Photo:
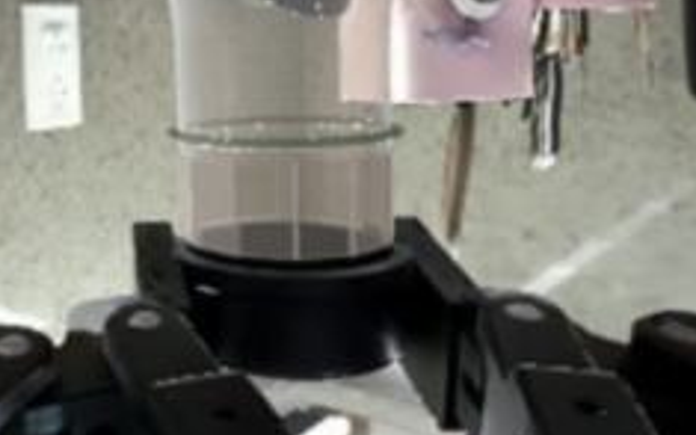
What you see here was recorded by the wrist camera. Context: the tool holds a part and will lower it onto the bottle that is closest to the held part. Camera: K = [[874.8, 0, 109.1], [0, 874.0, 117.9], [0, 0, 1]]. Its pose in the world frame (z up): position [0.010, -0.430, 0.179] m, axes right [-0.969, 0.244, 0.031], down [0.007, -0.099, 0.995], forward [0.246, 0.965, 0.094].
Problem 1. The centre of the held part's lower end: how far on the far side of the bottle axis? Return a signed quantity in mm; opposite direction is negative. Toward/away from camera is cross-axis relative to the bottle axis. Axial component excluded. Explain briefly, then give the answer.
Leading end at (287, 244), bottle at (285, 233)
Gap along the axis ≈ 3.1 mm
Pushed straight on, it lands at (287, 227)
Its miss has a component of 6.0 px further from the camera
Scale that way ≈ 1.3 px/mm
Offset = 6.0 / 1.3 = 4.6 mm
So: 4.6
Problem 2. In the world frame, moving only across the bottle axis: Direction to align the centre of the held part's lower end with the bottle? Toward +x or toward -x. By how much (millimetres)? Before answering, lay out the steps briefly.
Move to the right ≈ -0.4 mm, along [-1.00, 0.05, 0.00]
Move further from the camera ≈ -4.6 mm, along [0.05, 1.00, 0.00]
x: -0.4 × -1.0 + -4.6 × 0.05 = 0.2 mm
So: +x, 0.2 mm
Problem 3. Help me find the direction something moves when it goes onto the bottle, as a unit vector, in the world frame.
[0.00, 0.00, -1.00]
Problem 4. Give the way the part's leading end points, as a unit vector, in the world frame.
[-0.01, 0.00, -1.00]
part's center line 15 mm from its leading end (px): (288, 328)
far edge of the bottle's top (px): (285, 211)
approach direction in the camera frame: [-0.03, -1.00, -0.09]
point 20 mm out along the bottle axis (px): (286, 347)
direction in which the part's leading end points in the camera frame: [-0.02, -1.00, -0.09]
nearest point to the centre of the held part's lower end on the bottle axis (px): (285, 251)
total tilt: 0°
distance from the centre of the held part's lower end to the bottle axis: 4.6 mm
